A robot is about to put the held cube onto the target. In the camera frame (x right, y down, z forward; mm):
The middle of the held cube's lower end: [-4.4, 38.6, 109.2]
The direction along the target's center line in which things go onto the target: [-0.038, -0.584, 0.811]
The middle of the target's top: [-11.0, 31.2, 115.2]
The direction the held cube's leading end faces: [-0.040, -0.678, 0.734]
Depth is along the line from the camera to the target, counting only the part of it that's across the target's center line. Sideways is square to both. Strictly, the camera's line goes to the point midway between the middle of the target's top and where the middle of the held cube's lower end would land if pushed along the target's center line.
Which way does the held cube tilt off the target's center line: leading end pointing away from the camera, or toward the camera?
toward
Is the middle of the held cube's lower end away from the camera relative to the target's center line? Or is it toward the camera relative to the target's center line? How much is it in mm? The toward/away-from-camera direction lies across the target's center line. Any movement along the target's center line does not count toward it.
away, 2 mm
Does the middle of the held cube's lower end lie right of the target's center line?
yes
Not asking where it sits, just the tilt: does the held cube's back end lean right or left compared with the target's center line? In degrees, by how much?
0 degrees
